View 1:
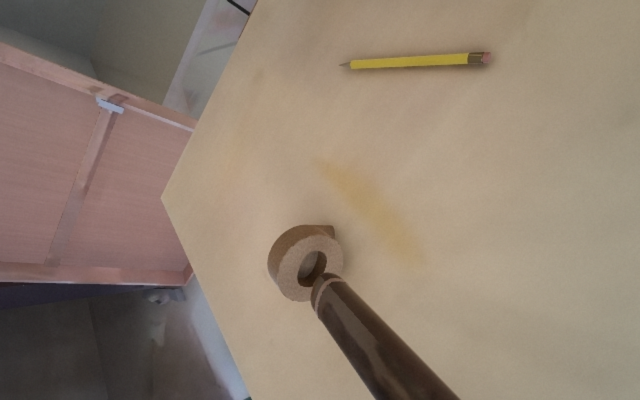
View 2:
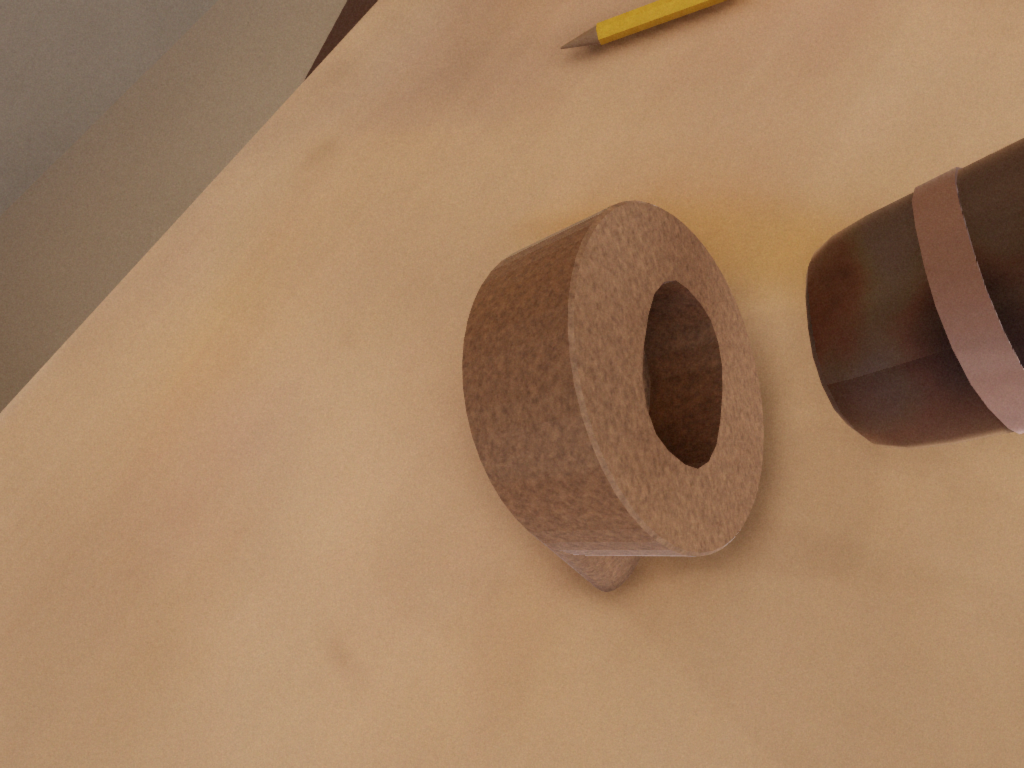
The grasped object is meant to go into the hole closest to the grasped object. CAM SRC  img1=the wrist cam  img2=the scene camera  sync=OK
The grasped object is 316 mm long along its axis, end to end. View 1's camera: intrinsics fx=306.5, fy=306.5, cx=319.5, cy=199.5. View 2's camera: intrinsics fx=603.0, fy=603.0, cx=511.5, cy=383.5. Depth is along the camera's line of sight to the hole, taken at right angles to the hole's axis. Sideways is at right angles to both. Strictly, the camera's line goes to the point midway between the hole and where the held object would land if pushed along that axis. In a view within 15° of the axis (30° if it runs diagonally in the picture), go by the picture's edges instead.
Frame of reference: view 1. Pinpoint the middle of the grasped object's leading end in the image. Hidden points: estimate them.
x=323, y=289
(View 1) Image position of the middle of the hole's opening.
x=312, y=269
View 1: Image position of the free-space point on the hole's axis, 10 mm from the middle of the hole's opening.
x=318, y=275
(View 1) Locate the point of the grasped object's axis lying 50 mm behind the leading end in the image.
x=355, y=327
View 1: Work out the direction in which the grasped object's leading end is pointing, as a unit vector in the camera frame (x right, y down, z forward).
[-0.37, -0.19, 0.91]
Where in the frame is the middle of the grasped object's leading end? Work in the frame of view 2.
x=843, y=346
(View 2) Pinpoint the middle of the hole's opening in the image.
x=686, y=371
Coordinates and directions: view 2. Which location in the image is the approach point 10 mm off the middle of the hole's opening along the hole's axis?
x=742, y=358
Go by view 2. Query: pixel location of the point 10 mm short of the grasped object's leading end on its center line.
x=924, y=318
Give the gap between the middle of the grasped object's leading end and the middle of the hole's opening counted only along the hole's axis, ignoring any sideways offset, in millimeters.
25.9 mm
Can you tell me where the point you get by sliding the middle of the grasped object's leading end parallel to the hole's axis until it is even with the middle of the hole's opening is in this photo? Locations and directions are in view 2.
x=676, y=382
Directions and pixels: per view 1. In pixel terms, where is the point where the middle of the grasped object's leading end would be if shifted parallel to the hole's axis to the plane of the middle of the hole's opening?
x=308, y=273
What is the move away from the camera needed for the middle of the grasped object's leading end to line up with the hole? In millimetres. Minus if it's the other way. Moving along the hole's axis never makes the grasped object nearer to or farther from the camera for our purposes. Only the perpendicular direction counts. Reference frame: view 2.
+4.2
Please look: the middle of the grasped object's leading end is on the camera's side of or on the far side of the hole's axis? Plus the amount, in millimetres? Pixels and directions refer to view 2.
Camera's side, 4.2 mm
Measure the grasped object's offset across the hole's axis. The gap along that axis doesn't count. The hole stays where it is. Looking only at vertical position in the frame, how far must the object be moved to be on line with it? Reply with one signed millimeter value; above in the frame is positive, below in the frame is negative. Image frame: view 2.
+1.5 mm
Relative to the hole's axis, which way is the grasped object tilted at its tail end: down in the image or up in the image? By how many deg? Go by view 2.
Up, 8.1°
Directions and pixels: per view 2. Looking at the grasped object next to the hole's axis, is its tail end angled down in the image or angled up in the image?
Up
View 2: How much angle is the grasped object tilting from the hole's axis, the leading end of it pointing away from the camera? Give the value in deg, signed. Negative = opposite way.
+5.2
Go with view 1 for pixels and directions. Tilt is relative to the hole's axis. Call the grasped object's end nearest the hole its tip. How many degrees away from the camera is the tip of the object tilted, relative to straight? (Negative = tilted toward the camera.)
9.4°
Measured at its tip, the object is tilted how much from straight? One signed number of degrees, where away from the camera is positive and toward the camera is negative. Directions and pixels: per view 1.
+9.4°
